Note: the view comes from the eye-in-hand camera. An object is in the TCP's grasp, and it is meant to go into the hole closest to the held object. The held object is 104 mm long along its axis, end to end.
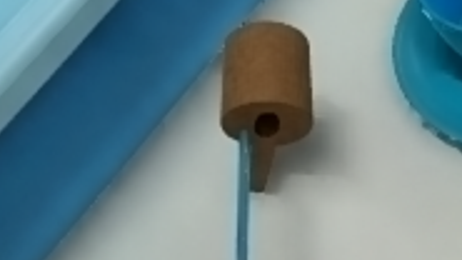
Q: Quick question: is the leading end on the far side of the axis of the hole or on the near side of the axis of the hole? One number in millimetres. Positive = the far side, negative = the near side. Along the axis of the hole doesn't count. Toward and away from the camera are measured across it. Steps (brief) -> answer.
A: Leading end at [244, 131], hole at [266, 125]
Gap along the axis ≈ 1.6 mm
Pushed straight in, it lands at [244, 127]
Its miss has a component of 2.3 px to the far side
Scale that way ≈ 1.42 px/mm
Offset = 2.3 / 1.42 = 1.6 mm
Answer: 1.6
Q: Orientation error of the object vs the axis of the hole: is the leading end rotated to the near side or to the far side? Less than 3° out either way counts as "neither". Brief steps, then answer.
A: If it were straight, the object would be seen about 61° from end-on
It's seen about 61° from end-on
Its tail end leans 61 - 61 = 0°
Answer: neither
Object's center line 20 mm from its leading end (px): [243, 185]
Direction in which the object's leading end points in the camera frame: [0.02, -0.81, 0.59]
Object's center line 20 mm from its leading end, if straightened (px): [243, 185]
